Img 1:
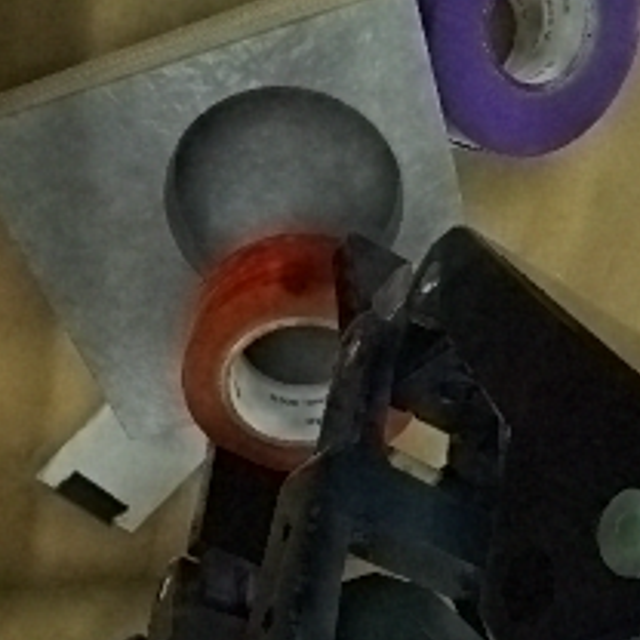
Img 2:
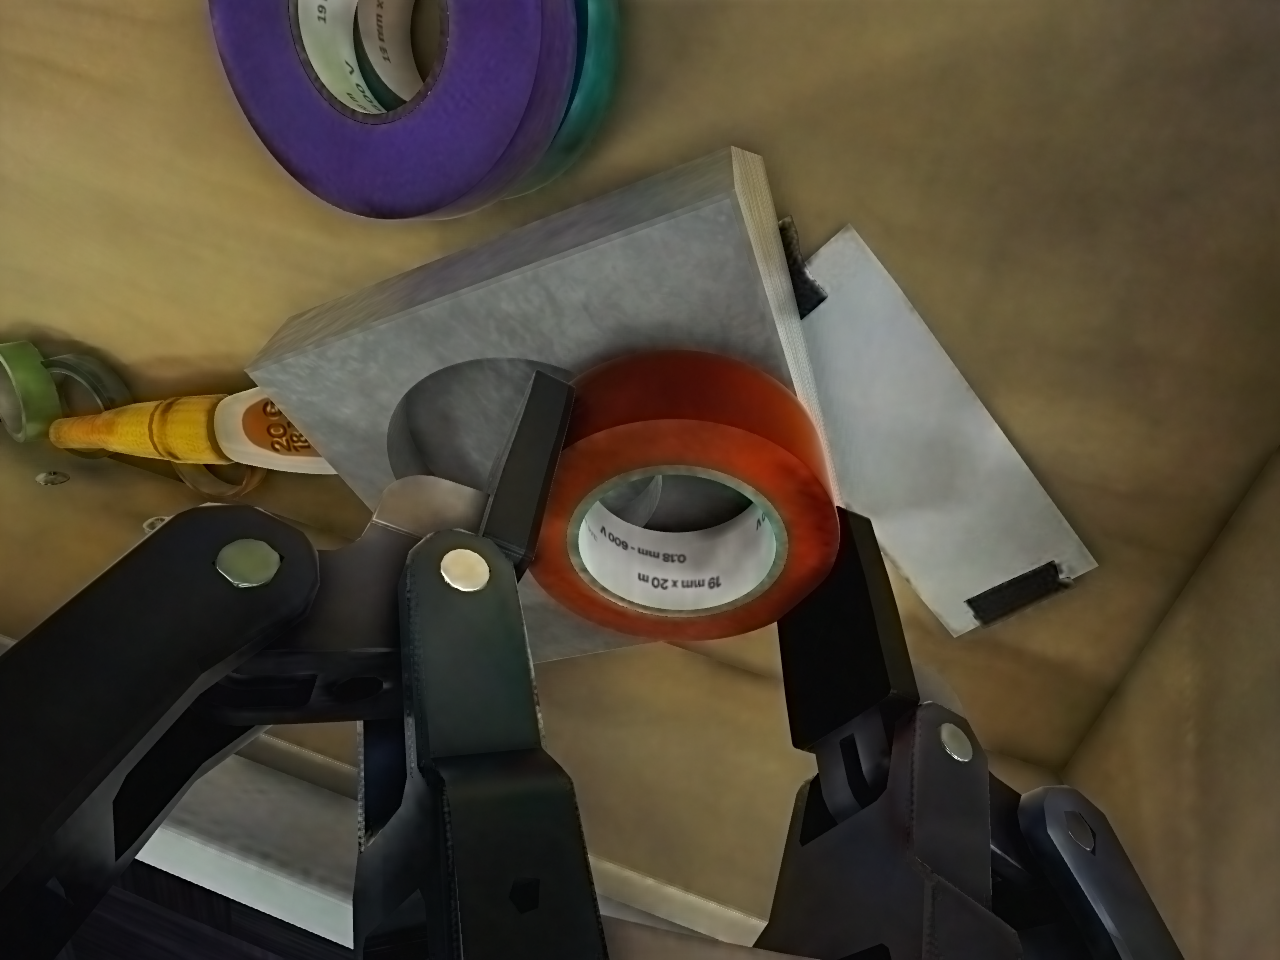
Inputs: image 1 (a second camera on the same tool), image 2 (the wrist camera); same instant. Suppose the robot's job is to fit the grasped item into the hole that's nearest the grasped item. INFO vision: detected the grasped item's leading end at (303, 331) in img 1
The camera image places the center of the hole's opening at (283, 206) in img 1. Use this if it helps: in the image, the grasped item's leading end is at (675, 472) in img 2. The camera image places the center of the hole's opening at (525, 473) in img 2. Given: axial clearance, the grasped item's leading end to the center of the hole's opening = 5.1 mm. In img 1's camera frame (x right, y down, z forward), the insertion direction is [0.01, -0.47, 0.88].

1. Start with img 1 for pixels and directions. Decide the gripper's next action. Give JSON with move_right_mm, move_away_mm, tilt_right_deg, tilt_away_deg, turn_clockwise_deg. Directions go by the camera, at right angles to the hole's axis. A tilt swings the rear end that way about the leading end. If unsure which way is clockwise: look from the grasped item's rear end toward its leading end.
{"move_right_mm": -6.4, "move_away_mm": -29.4, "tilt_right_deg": 0, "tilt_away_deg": -1, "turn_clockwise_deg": 0}
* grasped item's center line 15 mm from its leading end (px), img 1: (302, 372)
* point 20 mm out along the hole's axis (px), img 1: (278, 249)
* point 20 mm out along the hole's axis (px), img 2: (504, 550)
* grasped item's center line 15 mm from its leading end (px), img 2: (674, 532)
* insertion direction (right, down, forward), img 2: [0.07, -0.68, 0.73]
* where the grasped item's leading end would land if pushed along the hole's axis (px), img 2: (676, 453)
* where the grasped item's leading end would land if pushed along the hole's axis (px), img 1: (304, 318)
